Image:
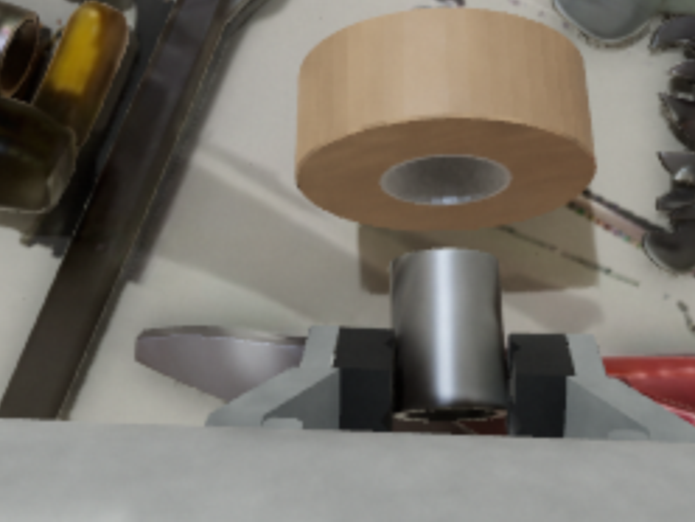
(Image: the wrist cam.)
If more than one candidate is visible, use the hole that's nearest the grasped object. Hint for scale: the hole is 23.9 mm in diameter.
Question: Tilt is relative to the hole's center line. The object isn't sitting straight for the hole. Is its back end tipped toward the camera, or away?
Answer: Away
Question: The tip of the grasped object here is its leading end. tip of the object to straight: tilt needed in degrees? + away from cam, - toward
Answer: +5.2°
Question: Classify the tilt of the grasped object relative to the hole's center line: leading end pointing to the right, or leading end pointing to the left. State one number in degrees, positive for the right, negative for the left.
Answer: -0.5
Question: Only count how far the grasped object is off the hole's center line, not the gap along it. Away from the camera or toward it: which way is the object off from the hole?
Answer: toward
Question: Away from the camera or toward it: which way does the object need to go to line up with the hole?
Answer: away
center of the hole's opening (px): (445, 181)
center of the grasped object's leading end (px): (443, 261)
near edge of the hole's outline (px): (444, 156)
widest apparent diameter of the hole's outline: 122 px
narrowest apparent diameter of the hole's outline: 47 px
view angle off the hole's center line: 68.1°
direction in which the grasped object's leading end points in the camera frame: [-0.03, -0.90, 0.43]
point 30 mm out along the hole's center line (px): (451, 338)
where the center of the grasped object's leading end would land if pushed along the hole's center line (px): (440, 173)
